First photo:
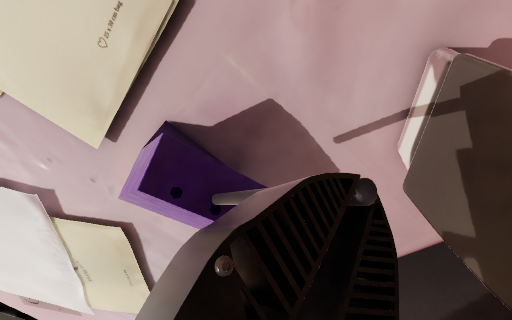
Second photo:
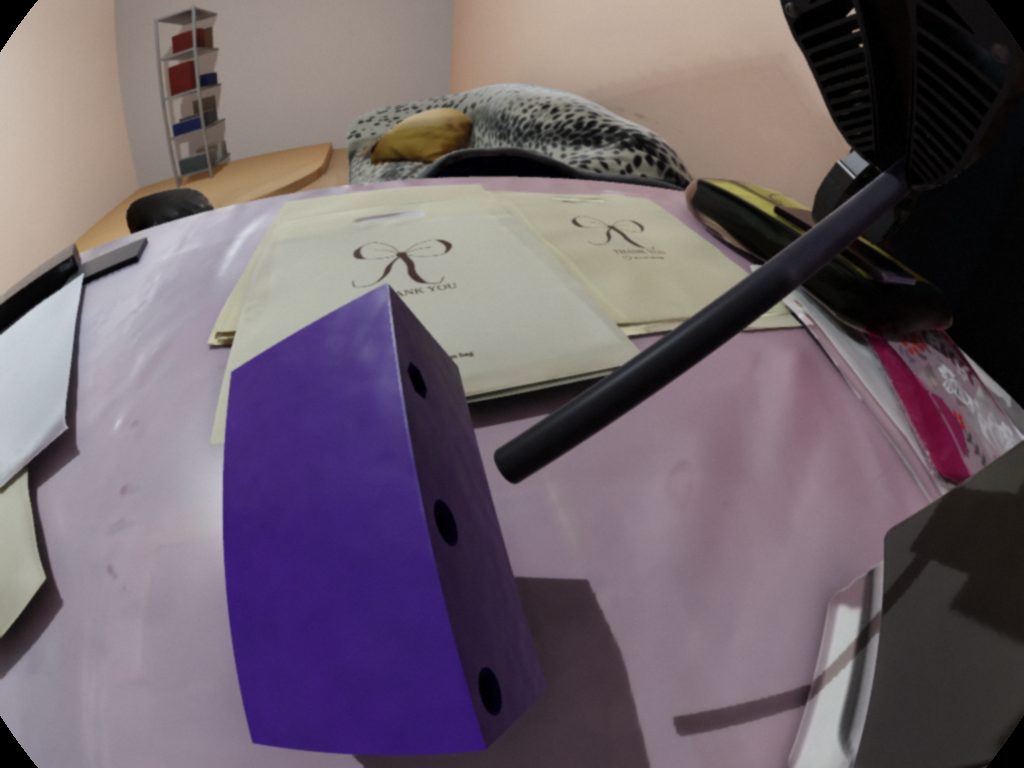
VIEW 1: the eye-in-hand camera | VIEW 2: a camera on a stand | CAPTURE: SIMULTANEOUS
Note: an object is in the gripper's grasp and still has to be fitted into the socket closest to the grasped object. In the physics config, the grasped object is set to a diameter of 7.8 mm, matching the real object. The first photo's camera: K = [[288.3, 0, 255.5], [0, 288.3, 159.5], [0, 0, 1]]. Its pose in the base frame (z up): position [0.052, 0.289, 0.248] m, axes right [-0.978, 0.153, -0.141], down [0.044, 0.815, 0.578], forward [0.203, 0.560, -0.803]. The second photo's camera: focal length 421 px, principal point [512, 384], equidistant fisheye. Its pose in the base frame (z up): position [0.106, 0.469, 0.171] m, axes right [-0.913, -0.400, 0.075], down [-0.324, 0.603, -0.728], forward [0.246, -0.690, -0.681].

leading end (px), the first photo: [216, 199]
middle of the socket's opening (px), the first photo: [215, 209]
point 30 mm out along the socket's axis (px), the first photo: [237, 206]
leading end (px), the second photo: [503, 469]
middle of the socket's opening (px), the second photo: [446, 522]
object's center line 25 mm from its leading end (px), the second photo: [610, 398]
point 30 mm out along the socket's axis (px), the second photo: [596, 469]
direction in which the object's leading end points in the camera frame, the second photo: [-0.81, 0.56, 0.16]
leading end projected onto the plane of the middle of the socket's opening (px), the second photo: [446, 489]
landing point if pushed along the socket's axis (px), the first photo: [208, 200]

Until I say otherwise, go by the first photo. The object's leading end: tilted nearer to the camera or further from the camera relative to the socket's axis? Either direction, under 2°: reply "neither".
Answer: further

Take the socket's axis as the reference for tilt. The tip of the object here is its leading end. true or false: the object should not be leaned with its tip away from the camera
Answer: true

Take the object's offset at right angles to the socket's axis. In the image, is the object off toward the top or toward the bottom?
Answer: Top

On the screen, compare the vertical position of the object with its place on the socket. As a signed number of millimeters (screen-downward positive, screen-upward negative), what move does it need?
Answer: +7.0 mm

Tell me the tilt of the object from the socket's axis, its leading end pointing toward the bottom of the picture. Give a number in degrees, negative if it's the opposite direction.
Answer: -3

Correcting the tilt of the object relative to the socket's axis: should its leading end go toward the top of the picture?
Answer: no

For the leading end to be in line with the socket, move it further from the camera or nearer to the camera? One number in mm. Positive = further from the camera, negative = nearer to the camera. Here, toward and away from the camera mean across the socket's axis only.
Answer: 5.0
